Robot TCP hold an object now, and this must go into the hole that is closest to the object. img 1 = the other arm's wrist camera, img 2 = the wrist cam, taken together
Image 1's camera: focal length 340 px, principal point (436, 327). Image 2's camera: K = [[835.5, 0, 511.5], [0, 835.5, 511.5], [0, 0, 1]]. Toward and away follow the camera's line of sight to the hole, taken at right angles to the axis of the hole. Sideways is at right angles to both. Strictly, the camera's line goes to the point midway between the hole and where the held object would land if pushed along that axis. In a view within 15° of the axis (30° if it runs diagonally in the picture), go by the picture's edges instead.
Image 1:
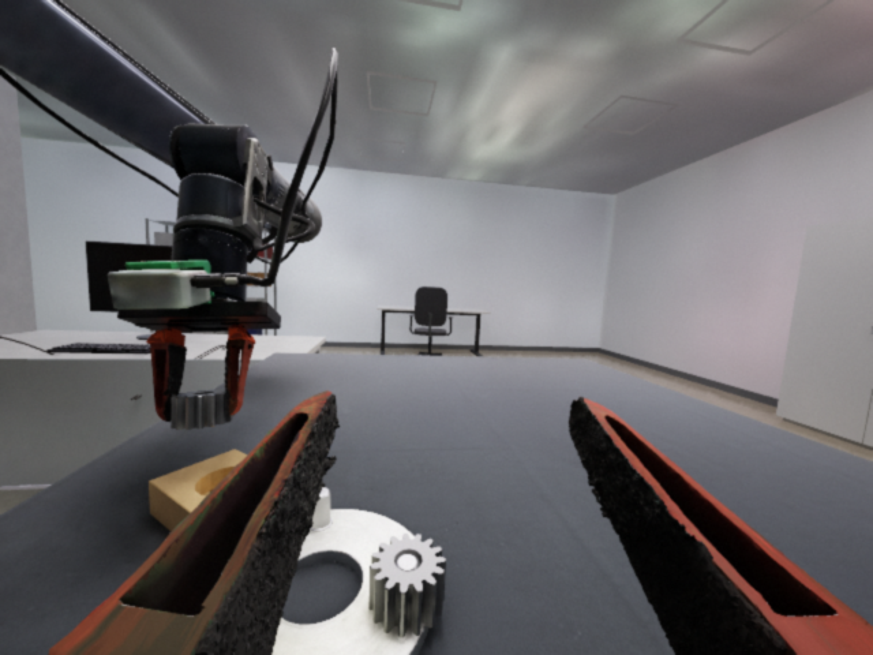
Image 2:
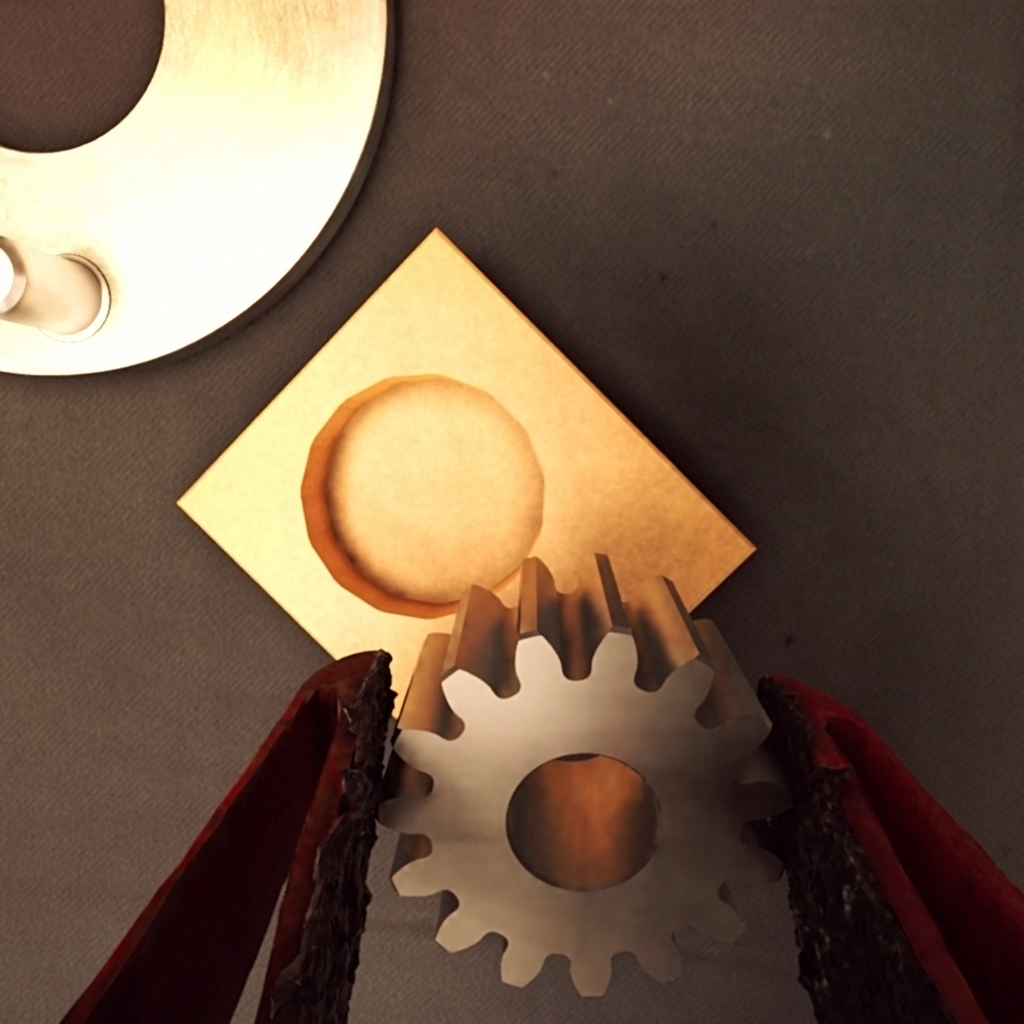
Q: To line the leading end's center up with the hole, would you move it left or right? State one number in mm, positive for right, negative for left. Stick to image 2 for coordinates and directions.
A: -26
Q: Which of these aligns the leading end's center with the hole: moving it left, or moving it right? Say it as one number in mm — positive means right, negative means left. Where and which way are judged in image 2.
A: -26
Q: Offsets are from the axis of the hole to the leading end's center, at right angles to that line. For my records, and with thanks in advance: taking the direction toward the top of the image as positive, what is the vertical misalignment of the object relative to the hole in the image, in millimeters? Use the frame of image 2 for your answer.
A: -25 mm
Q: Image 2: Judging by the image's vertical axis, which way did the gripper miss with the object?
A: Down
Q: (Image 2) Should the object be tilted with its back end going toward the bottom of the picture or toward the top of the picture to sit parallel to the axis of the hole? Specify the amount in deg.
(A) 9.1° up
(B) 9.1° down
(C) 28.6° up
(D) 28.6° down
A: A
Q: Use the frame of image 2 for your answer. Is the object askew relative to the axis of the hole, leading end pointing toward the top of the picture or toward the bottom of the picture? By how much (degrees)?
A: Up, 9.1°
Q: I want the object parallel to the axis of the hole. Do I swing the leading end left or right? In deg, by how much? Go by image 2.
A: Right, 1.6°
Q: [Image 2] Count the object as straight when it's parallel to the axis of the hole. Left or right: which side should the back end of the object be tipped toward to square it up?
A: Left
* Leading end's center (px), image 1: (202, 423)
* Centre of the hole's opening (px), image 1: (227, 479)
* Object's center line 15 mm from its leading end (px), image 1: (203, 405)
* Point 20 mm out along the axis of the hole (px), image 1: (227, 456)
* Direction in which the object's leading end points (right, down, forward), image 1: [0.02, 1.00, -0.03]
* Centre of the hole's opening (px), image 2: (421, 497)
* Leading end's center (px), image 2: (572, 707)
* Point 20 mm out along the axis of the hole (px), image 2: (400, 506)
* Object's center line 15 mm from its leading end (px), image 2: (578, 769)
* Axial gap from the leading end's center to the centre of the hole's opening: 38 mm
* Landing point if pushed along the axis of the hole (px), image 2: (568, 639)
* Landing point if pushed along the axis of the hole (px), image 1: (204, 466)
